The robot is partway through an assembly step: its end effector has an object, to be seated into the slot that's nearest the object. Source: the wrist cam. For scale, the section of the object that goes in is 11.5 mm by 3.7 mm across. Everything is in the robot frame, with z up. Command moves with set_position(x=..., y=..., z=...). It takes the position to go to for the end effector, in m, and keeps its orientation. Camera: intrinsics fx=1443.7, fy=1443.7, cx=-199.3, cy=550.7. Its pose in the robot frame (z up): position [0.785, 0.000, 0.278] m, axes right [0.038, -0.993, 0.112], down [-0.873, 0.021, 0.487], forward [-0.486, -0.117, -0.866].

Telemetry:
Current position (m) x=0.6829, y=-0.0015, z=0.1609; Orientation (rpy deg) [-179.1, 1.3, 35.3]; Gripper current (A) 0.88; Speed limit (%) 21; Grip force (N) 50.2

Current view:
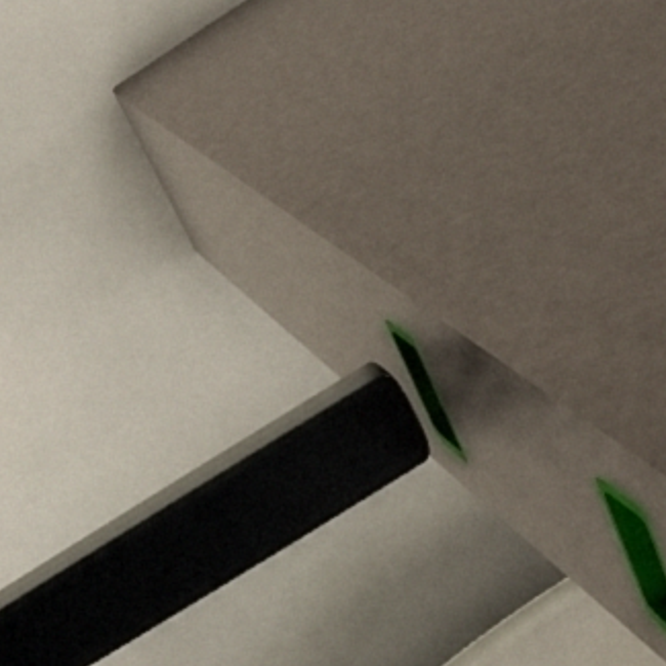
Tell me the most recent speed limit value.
21%

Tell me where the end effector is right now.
x=0.6829, y=-0.0015, z=0.1609

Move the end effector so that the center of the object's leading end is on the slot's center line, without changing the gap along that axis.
set_position(x=0.6824, y=-0.0019, z=0.1594)

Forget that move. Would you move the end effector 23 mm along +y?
set_position(x=0.6829, y=0.0215, z=0.1609)
